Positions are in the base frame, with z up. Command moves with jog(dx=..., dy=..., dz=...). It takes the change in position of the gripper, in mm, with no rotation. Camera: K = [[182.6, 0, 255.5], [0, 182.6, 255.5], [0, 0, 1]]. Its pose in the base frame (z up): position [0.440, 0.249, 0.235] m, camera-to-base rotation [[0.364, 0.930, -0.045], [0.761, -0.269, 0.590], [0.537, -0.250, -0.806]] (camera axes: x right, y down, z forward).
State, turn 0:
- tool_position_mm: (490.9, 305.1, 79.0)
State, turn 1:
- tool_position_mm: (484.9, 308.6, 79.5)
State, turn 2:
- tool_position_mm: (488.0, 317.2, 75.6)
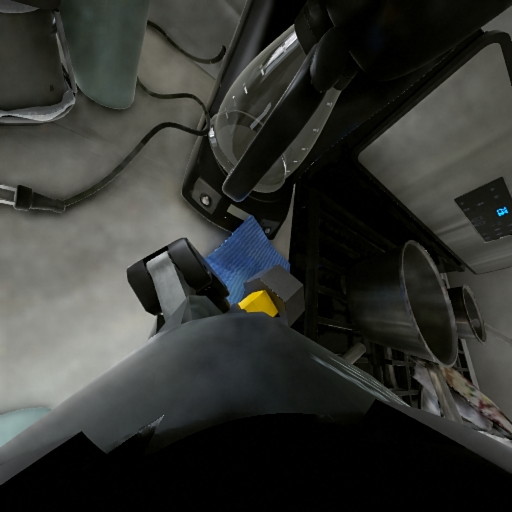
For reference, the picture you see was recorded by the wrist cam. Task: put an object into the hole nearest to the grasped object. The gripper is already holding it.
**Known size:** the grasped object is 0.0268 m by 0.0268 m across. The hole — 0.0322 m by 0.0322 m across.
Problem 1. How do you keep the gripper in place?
jog(dx=0.0, dy=0.0, dz=0.0)
